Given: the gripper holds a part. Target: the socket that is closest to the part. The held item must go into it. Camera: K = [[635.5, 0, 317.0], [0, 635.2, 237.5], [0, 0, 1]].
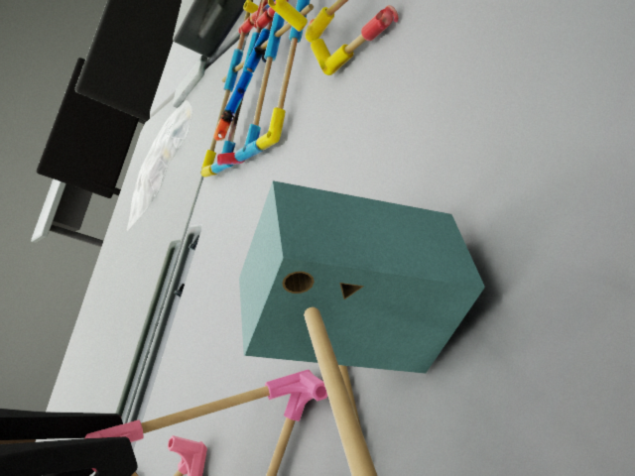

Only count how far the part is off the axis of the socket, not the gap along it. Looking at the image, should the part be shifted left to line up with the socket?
Yes
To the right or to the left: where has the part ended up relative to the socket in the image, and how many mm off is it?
To the right, 3 mm
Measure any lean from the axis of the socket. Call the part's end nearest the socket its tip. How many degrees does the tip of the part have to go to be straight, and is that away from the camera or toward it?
20°, toward the camera
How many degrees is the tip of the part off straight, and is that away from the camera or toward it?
20°, away from the camera
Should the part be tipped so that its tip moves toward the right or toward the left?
Its tip should move toward the right.
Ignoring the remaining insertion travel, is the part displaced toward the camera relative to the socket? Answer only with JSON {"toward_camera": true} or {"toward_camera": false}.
{"toward_camera": true}
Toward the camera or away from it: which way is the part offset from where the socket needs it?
Toward
